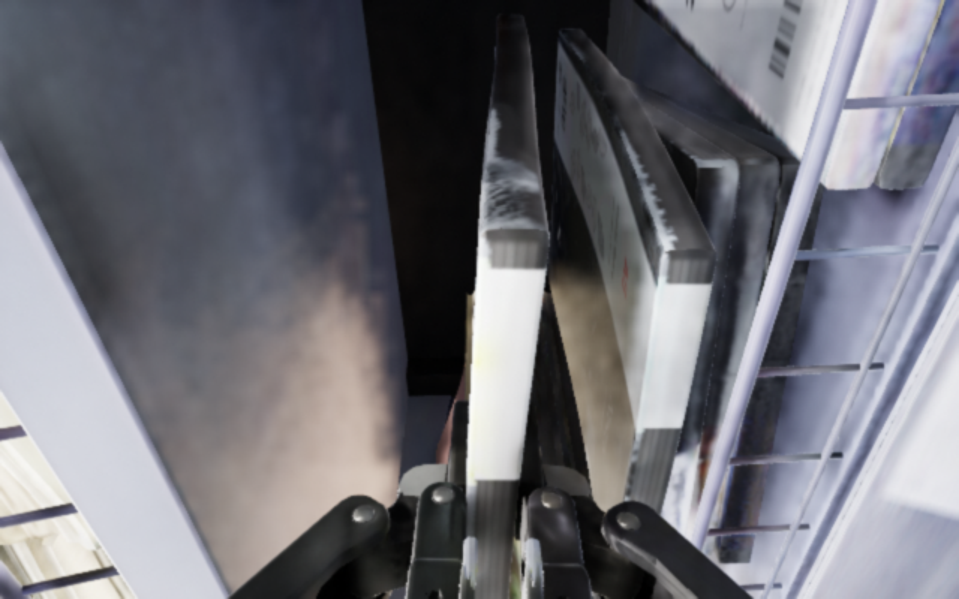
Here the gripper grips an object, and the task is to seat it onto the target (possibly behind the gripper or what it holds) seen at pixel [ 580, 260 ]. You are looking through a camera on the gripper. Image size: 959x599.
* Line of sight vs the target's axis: 81°
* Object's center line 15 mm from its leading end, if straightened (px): (480, 275)
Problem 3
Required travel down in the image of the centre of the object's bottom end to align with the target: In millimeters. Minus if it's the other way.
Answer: -4.9
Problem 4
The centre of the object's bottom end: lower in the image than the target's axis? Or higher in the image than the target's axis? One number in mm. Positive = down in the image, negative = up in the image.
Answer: 4.9
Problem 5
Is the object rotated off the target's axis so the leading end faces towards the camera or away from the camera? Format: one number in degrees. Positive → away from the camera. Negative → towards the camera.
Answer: -1
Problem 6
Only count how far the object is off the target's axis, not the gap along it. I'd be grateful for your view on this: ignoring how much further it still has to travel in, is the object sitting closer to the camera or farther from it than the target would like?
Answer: closer
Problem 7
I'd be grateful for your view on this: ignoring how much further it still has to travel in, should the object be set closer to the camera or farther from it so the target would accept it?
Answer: farther
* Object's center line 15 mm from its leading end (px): (480, 272)
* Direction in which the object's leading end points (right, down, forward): [1.00, 0.05, -0.02]
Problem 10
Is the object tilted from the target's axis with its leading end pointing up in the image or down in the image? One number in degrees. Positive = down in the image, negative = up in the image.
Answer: 5
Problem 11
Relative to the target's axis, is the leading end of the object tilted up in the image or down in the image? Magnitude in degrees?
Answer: Down, 5°
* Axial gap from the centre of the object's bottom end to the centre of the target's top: 27.0 mm
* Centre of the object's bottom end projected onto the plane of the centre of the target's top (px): (591, 272)
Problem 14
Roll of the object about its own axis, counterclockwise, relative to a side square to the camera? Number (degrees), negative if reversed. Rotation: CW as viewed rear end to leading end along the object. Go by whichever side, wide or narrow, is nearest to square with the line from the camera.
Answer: -32
